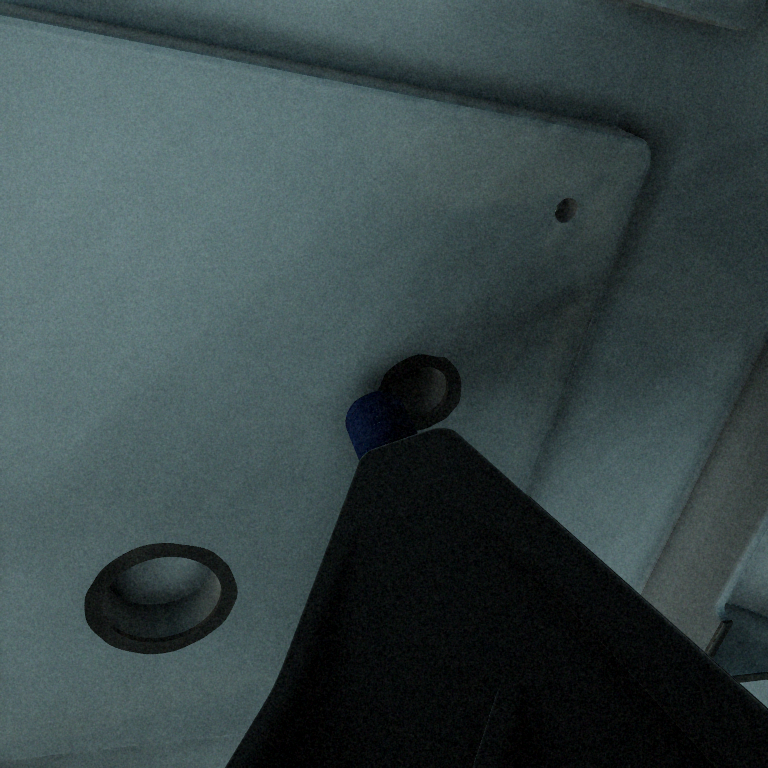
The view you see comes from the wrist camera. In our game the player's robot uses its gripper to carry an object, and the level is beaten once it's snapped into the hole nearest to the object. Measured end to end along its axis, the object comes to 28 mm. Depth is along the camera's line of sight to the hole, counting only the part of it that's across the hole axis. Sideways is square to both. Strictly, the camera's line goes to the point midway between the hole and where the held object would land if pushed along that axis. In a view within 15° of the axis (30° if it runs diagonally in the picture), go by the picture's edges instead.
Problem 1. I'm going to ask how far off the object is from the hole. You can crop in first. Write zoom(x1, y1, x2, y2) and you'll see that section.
zoom(170, 250, 470, 550)
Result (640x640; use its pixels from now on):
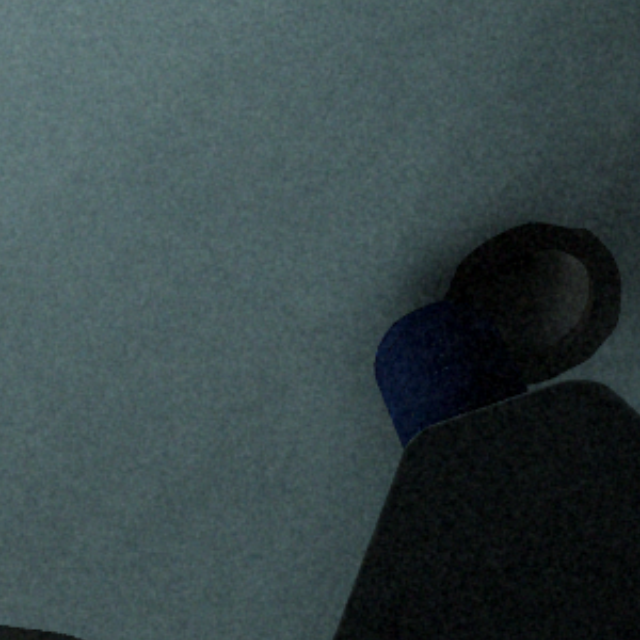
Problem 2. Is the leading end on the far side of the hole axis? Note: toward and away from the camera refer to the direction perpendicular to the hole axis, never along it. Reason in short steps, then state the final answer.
Leading end at (435, 352), hole at (532, 307)
Gap along the axis ≈ 5.1 mm
Pushed straight in, it lands at (413, 310)
Its miss has a component of 58.4 px to the near side
Scale that way ≈ 12.19 px/mm
Offset = 58.4 / 12.19 = 4.8 mm
Answer: No
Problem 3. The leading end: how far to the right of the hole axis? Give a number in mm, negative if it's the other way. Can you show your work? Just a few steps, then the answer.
Leading end at (435, 352), hole at (532, 307)
Gap along the axis ≈ 5.1 mm
Pushed straight in, it lands at (413, 310)
Its miss has a component of 104.0 px left
Scale that way ≈ 15.19 px/mm
Offset = 104.0 / 15.19 = 6.8 mm
Answer: -6.8
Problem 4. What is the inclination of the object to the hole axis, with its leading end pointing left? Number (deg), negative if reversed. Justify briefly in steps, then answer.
Leading end at (435, 352)
10 mm back along its center line: (476, 447)
If it were straight, that would be at (485, 444)
The difference has a component of 8.7 px left
At about 17.29 px/mm, that's 8.7 / 17.29 = 0.5 mm
Its back end leans asin(0.5 / 10) = 3° that way, so its leading end points right
Answer: -3
